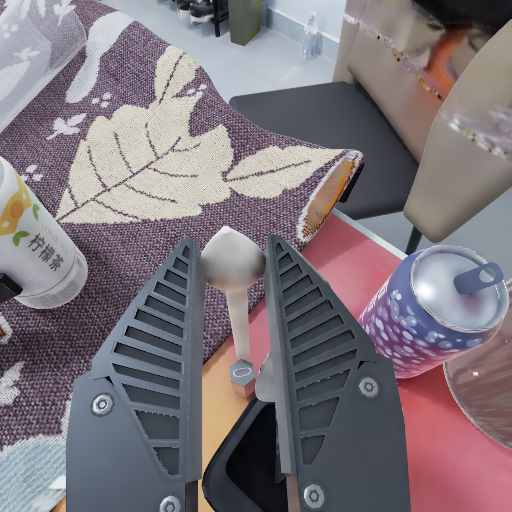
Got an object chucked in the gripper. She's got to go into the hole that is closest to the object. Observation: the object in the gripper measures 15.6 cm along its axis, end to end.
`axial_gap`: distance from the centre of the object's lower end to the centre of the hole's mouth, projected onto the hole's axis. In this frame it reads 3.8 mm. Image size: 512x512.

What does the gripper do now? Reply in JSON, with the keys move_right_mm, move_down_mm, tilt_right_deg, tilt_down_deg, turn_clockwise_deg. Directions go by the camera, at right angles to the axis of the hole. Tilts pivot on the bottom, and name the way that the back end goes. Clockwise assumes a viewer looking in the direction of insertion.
{"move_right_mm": -0.8, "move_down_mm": 9.4, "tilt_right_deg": 0, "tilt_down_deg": 0, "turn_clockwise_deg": 0}

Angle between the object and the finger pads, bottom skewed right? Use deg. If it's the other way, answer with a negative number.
1.7

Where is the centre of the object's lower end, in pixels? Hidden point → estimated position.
(243, 356)

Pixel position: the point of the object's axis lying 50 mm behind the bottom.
(240, 334)

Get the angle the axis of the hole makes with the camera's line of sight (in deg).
11.0°

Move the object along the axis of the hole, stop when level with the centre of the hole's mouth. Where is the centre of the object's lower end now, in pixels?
(243, 357)

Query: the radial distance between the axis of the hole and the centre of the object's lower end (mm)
9.5 mm
